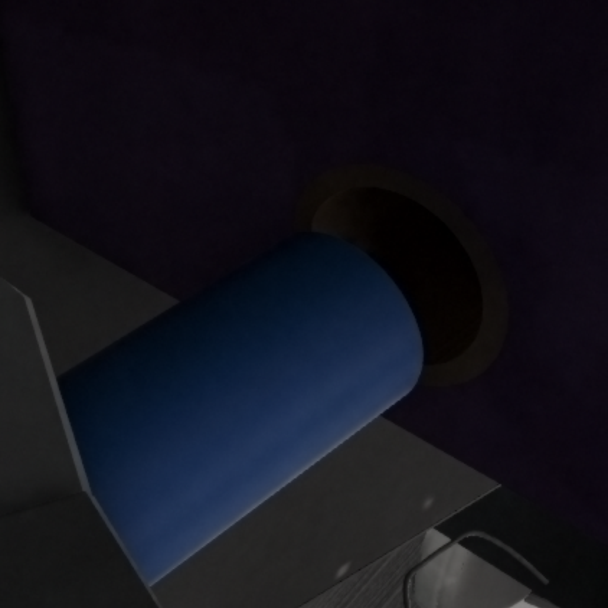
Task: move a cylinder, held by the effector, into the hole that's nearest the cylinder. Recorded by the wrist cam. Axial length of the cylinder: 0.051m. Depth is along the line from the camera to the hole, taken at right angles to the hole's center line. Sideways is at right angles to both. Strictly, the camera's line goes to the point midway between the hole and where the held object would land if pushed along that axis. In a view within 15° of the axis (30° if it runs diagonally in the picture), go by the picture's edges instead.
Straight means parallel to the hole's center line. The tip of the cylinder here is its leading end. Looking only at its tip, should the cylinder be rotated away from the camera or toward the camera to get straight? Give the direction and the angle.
Away from the camera, 5°
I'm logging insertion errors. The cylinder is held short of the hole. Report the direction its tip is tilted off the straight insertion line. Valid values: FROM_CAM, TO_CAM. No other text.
TO_CAM
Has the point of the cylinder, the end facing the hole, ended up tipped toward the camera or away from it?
Toward the camera
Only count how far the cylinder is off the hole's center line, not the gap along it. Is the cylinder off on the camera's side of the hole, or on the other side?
the camera's side
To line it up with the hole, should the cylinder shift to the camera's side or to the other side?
the other side
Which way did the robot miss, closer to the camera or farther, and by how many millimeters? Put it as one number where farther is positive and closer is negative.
-3 mm
